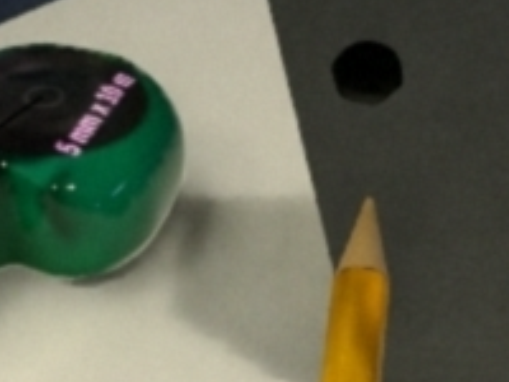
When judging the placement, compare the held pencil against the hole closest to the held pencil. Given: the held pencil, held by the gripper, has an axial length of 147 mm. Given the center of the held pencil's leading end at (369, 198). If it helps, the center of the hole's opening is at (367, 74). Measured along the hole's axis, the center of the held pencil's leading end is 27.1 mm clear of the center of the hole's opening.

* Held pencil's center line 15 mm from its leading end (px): (360, 290)
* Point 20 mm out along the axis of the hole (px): (372, 154)
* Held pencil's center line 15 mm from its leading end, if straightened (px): (373, 270)
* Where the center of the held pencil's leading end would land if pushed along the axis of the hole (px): (363, 85)

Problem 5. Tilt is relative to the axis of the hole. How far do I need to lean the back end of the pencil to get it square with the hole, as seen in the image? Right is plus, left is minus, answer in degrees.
7.1°

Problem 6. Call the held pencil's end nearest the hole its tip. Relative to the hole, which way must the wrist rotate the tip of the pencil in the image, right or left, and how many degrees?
Left, 7.1 degrees

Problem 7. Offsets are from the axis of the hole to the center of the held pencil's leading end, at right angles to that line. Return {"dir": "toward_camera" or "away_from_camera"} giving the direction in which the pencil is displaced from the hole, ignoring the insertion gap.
{"dir": "away_from_camera"}

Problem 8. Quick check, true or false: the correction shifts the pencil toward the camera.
True

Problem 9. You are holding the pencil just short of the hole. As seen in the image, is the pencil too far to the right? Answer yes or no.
No

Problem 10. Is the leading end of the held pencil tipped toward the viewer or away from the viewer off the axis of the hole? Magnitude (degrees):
13.1° toward

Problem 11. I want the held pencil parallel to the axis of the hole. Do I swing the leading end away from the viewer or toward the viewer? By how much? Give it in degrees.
13.1° away
